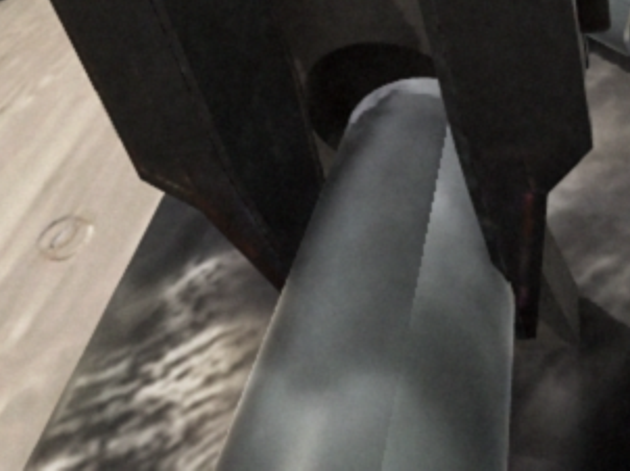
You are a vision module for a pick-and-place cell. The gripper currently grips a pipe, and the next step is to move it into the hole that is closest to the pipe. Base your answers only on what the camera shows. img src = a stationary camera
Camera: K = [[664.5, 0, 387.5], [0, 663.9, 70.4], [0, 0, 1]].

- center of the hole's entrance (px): [385, 111]
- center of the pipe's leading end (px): [432, 149]
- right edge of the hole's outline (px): [470, 130]
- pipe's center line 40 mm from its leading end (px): [378, 399]
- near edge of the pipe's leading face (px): [449, 79]
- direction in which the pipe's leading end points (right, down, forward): [0.19, -0.56, 0.81]
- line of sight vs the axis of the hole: 44°
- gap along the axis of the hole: 6.5 mm
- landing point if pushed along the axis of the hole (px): [437, 120]
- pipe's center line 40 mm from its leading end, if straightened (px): [385, 417]

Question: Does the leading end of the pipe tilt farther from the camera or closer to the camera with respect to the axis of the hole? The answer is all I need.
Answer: farther

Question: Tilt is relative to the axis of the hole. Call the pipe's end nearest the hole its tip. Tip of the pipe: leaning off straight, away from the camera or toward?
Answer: Away

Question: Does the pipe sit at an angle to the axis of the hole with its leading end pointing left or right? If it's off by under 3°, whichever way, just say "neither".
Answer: neither
